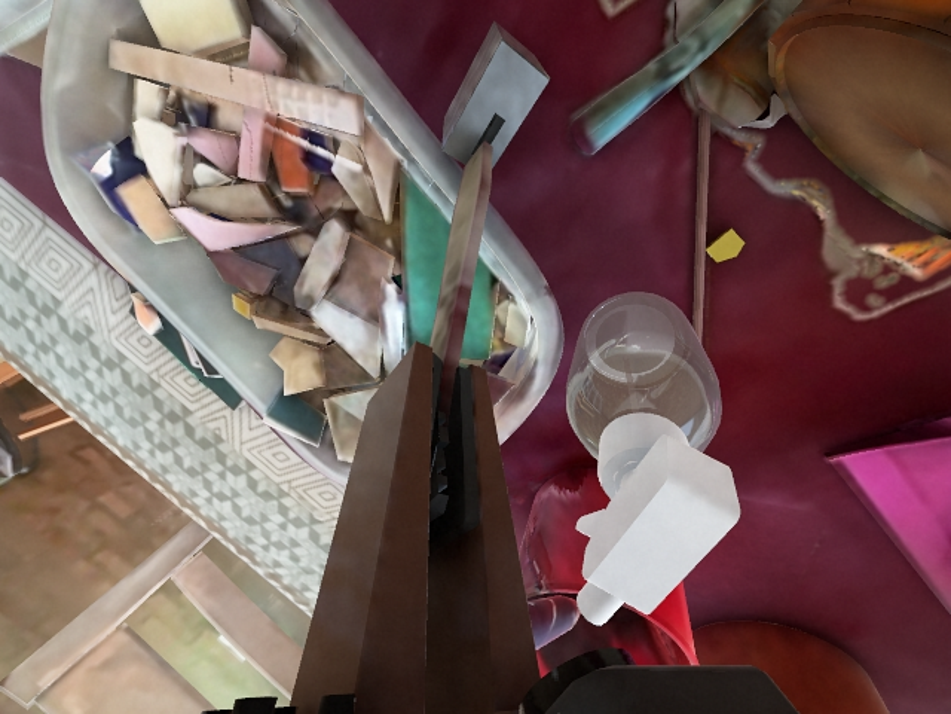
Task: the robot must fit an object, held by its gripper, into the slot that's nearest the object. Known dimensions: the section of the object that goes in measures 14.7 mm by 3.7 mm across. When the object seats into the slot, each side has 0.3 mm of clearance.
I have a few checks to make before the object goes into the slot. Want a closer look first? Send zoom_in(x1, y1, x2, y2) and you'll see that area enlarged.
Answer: zoom_in(390, 90, 590, 290)
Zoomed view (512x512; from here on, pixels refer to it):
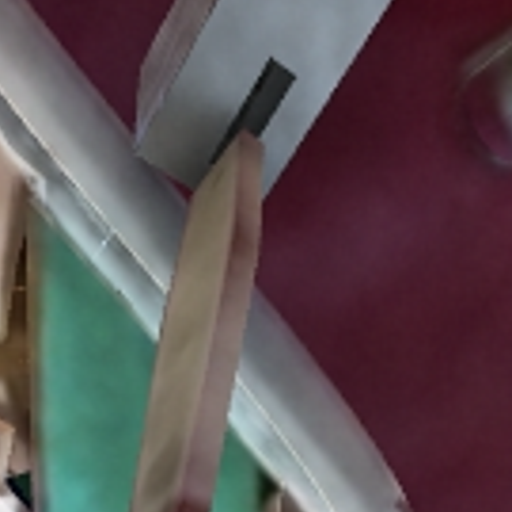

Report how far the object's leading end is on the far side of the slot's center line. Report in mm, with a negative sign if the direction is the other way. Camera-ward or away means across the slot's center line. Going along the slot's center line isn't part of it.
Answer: 5.3

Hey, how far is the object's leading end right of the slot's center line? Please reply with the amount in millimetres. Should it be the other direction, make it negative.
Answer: -4.2

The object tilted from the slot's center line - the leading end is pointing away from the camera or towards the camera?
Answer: Towards

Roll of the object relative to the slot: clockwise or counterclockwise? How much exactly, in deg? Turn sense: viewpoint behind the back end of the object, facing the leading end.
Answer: Clockwise, 3°
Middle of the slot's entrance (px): (251, 120)
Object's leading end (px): (227, 169)
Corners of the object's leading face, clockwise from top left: (243, 125), (264, 142), (212, 209), (191, 193)
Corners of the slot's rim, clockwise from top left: (270, 56), (297, 76), (234, 179), (208, 161)
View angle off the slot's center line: 18°
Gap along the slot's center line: 1.3 mm
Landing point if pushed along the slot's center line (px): (226, 165)
